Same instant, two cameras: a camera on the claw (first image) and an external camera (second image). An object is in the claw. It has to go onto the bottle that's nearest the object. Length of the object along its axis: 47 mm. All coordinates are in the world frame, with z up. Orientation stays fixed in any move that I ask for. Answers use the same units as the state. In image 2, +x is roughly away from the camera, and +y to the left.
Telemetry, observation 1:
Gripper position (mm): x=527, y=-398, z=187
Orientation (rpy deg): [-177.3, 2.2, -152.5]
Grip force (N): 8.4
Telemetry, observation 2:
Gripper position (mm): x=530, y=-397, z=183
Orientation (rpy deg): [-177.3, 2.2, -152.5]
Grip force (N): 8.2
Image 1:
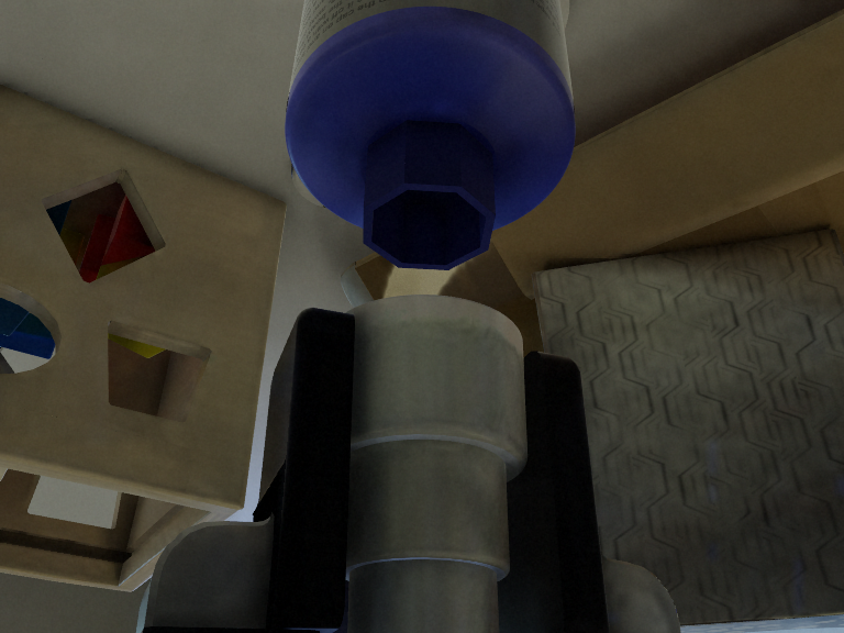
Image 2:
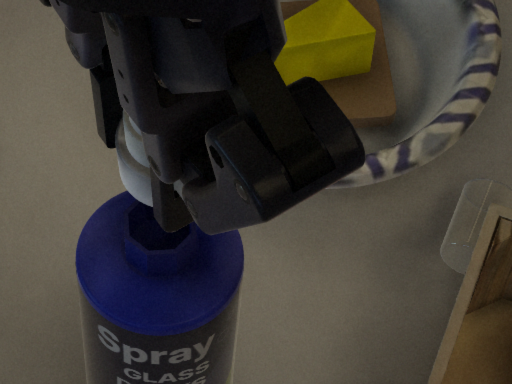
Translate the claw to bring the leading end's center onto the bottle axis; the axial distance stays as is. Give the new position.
x=526, y=-394, z=183

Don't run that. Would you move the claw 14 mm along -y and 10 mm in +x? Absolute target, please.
x=540, y=-411, z=183
